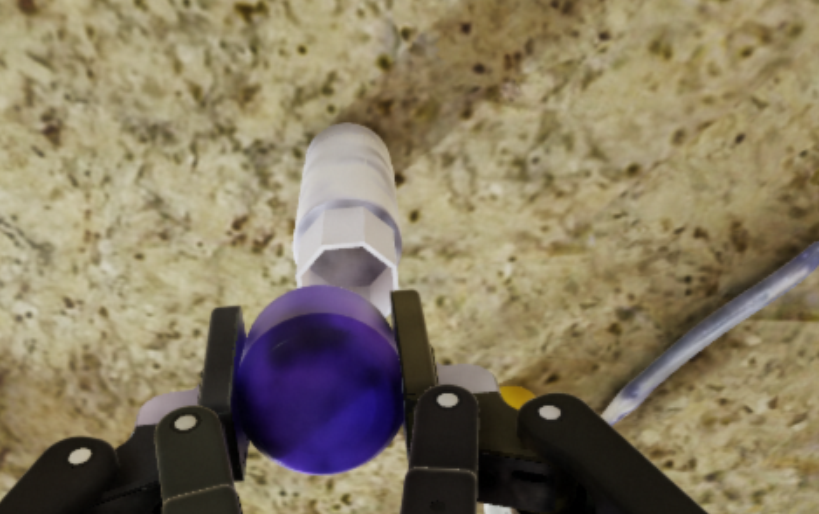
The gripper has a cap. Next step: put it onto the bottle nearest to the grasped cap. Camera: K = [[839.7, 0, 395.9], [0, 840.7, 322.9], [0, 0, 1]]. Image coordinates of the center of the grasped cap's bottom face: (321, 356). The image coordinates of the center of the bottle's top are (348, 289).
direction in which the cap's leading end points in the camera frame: [-0.06, -0.28, 0.96]
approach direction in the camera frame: [-0.04, -0.49, 0.87]
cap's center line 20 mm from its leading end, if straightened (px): (318, 404)
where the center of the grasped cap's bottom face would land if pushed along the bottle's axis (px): (327, 271)
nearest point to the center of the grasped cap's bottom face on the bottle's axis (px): (346, 376)
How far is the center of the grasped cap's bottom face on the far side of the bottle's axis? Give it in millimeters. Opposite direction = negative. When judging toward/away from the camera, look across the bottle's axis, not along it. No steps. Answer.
-5
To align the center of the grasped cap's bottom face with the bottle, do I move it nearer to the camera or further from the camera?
further
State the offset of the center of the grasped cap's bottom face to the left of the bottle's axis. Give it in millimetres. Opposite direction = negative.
6
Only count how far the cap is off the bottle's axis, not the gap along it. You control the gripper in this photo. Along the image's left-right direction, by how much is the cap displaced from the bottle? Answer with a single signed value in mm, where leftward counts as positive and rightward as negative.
+6 mm
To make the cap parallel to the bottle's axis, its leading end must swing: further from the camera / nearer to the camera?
nearer
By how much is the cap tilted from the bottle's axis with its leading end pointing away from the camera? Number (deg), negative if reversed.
14
